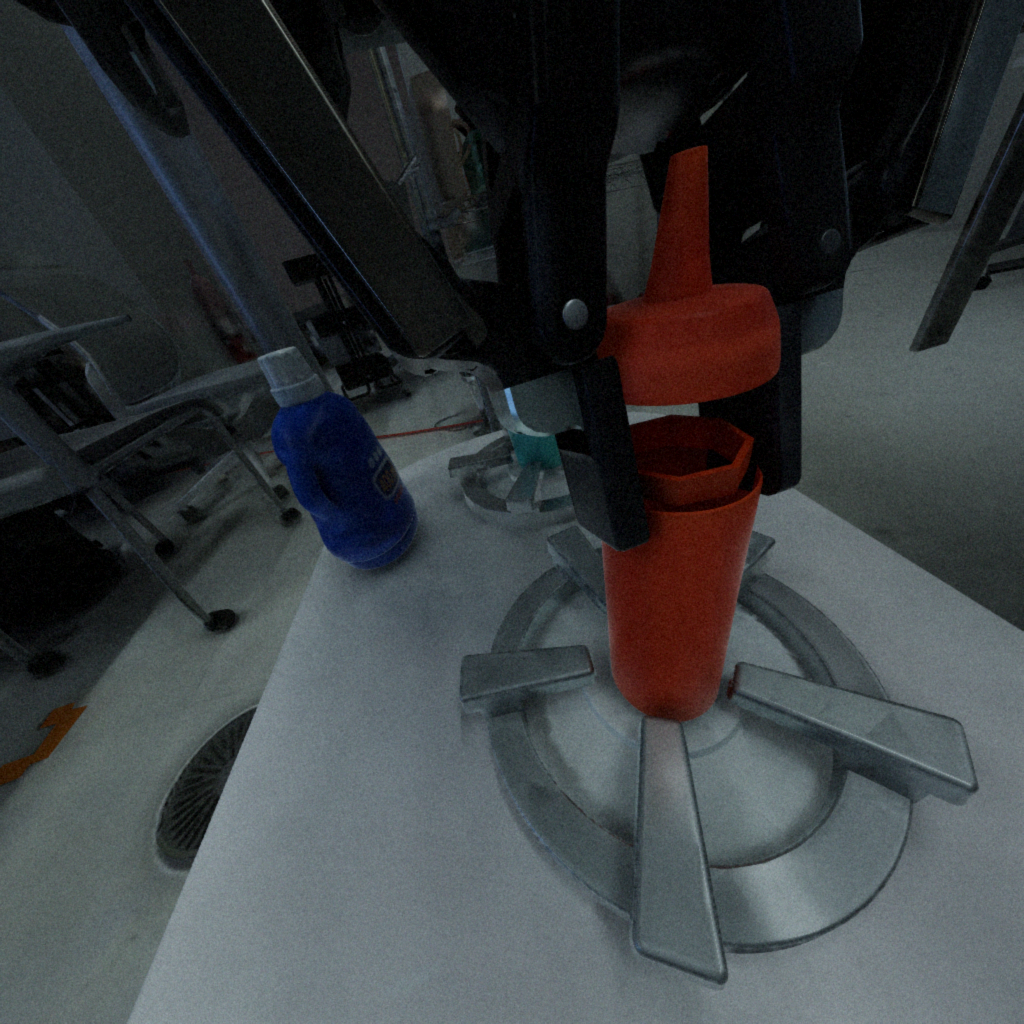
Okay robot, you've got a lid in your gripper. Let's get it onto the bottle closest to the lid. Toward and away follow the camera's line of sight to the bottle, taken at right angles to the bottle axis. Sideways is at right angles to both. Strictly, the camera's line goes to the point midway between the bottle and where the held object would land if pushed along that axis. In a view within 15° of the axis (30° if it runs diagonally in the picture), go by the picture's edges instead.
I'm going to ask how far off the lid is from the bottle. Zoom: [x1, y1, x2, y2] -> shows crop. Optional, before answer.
[440, 50, 1000, 610]
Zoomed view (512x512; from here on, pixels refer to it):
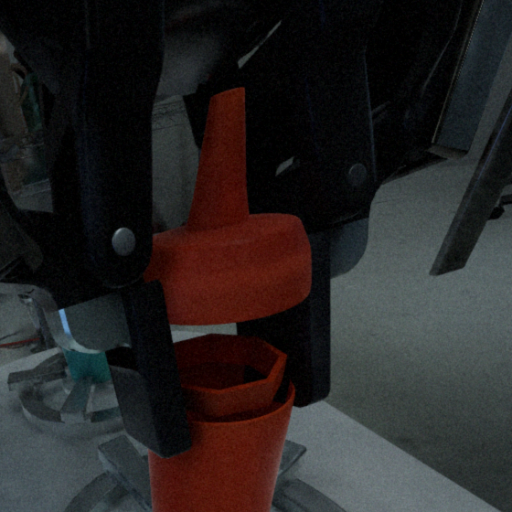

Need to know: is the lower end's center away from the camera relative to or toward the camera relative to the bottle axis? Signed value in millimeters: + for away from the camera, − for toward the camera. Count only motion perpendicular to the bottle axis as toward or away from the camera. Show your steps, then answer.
Lower end at (211, 295), bottle at (215, 359)
Gap along the axis ≈ 14.6 mm
Pushed straight on, it lands at (208, 355)
Its miss has a component of 4.2 px away from the camera
Scale that way ≈ 1.99 px/mm
Offset = 4.2 / 1.99 = 2.1 mm
Final answer: 2.1

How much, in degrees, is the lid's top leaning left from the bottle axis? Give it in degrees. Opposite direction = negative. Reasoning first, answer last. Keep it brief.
Lower end at (211, 295)
30 mm back along its center line: (223, 111)
If it were straight, that would be at (219, 112)
The difference has a component of 3.3 px right
At about 7.03 px/mm, that's 3.3 / 7.03 = 0.5 mm
Its top leans asin(0.5 / 30) = 1° that way, so its lower end points left
Final answer: -1

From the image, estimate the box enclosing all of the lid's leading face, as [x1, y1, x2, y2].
[130, 270, 309, 329]

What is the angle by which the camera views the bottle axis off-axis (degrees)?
61 degrees

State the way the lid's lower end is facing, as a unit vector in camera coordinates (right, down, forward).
[0.20, 0.78, 0.59]

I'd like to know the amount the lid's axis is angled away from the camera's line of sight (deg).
71 degrees

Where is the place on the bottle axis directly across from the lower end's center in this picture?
(219, 298)
